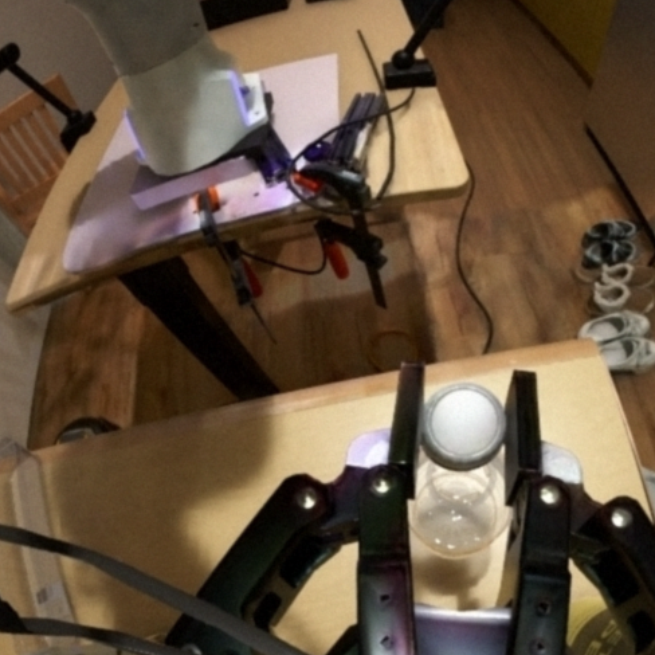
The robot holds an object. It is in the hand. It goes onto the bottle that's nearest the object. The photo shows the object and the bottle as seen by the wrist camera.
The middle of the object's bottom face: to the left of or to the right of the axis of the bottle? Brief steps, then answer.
Lower end at (462, 427), bottle at (461, 471)
Gap along the axis ≈ 45.9 mm
Pushed straight on, it lands at (458, 460)
Its miss has a component of 3.7 px to the left
Scale that way ≈ 2.32 px/mm
Offset = 3.7 / 2.32 = 1.6 mm
So: Left
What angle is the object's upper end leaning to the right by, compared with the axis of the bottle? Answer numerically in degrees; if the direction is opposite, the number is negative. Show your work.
Lower end at (462, 427)
10 mm back along its center line: (464, 422)
If it were straight, that would be at (463, 418)
The difference has a component of 0.7 px to the right
At about 3.19 px/mm, that's 0.7 / 3.19 = 0.2 mm
Its upper end leans asin(0.2 / 10) = 1° that way, so its lower end points to the left
So: 1
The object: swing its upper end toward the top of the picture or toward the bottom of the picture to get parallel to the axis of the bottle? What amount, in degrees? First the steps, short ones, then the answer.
Lower end at (462, 427)
10 mm back along its center line: (464, 422)
If it were straight, that would be at (463, 418)
The difference has a component of 4.4 px toward the bottom of the picture
At about 3.03 px/mm, that's 4.4 / 3.03 = 1.5 mm
Its upper end leans asin(1.5 / 10) = 9° that way, so its lower end points toward the top of the picture
So: 9 deg up
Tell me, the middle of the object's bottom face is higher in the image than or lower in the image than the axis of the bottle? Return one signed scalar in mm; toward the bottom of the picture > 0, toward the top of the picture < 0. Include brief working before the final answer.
Lower end at (462, 427), bottle at (461, 471)
Gap along the axis ≈ 45.9 mm
Pushed straight on, it lands at (458, 460)
Its miss has a component of 11.5 px toward the top of the picture
Scale that way ≈ 2.26 px/mm
Offset = 11.5 / 2.26 = 5.1 mm
So: -5.1
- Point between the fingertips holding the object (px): (465, 384)
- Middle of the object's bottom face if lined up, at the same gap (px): (466, 442)
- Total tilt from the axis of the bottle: 8 deg
